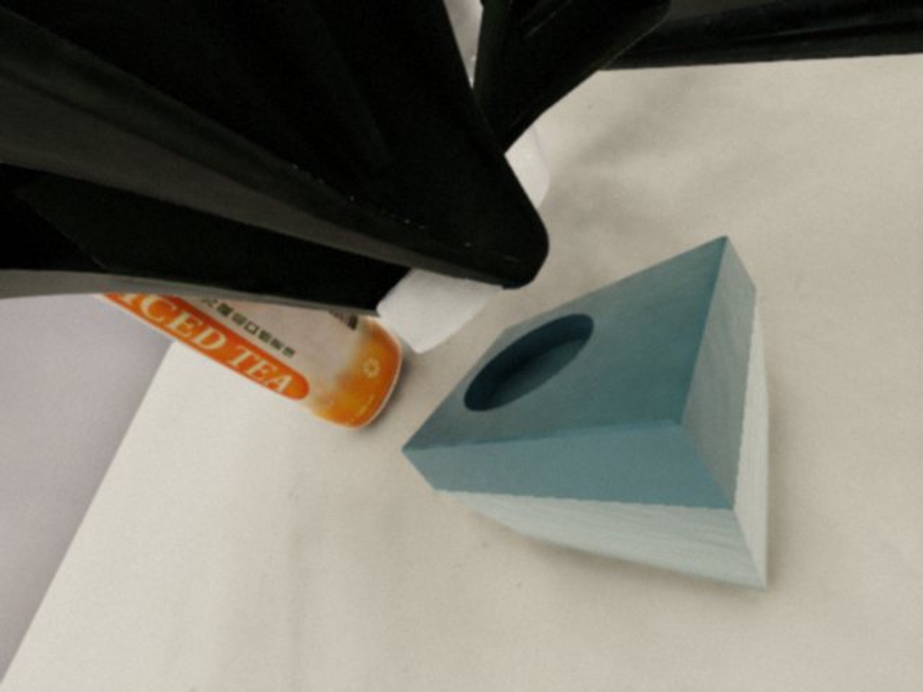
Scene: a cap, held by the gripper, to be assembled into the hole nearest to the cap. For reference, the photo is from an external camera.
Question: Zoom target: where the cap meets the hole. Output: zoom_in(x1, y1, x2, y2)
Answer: zoom_in(380, 180, 670, 470)
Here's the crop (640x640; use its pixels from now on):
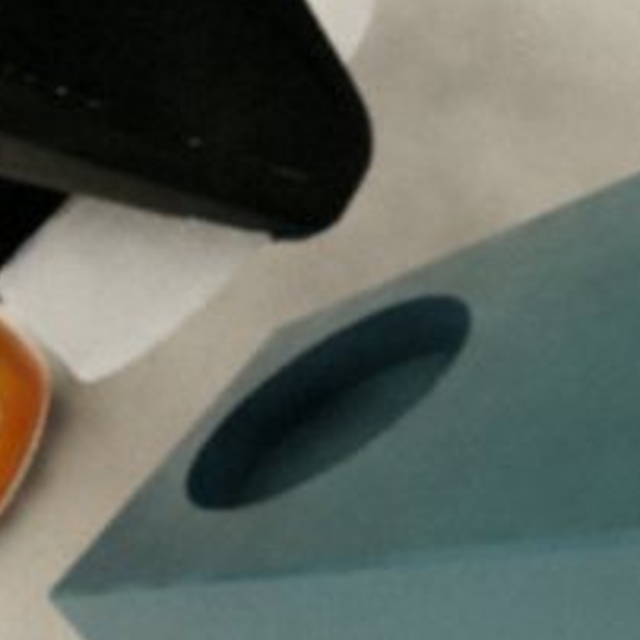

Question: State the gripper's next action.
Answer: Tilt the cap's tail end 6° to the right and 5° away from the viewer, pivoting on its leading end. Move the cap 3 mm to the right and 2 mm away from the viewer. Then push it straight in.
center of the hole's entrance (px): (318, 396)
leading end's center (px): (190, 270)
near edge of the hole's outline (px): (361, 448)
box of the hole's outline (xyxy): [185, 295, 470, 510]
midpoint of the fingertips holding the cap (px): (163, 284)
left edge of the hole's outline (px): (185, 490)
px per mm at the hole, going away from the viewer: 3.1
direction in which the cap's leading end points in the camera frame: [0.67, 0.69, 0.26]
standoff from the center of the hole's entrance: 19 mm
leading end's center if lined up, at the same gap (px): (213, 249)
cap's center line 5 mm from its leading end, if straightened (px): (159, 228)
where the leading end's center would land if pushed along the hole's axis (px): (298, 419)
